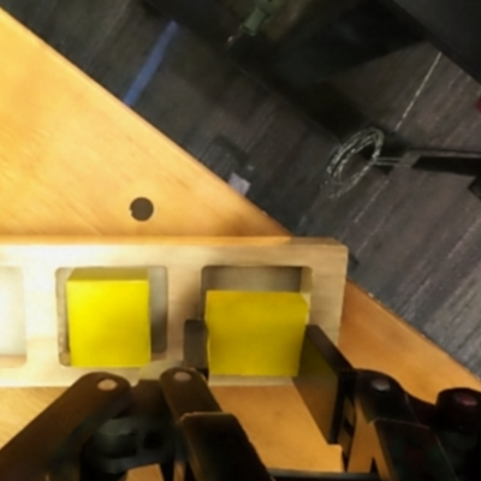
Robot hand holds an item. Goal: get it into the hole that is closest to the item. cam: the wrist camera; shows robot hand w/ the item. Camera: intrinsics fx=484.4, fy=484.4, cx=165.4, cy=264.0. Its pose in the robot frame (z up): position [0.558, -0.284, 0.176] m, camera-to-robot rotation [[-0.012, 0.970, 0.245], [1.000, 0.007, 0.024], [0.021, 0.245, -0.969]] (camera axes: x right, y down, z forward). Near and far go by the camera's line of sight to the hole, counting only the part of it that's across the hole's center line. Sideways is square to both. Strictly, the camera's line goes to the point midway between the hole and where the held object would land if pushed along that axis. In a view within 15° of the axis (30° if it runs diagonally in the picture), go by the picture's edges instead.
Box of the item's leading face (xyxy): [201, 289, 300, 361]
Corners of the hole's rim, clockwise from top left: [200, 264], [313, 265], [304, 366], [197, 366]

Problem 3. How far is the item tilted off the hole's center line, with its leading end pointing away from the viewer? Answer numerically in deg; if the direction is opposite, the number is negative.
-2

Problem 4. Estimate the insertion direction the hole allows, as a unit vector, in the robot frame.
[0.00, 0.00, -1.00]
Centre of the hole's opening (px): [254, 317]

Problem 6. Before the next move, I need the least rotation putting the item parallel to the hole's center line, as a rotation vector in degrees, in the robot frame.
[-2, -4, 0]
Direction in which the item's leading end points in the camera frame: [0.01, -0.31, 0.95]

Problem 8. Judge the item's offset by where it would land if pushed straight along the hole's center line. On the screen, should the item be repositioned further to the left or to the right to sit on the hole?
It should be repositioned further to the right.
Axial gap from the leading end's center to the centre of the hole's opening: 6 mm
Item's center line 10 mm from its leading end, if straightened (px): [255, 337]
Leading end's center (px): [249, 326]

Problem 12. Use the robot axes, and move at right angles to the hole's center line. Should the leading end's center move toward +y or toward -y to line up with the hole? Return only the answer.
+y
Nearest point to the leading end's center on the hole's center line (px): [257, 323]
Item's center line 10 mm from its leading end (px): [254, 339]
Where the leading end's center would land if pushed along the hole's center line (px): [246, 320]

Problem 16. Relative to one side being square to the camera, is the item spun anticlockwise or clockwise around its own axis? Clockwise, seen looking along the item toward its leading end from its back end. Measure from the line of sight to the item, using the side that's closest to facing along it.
Clockwise
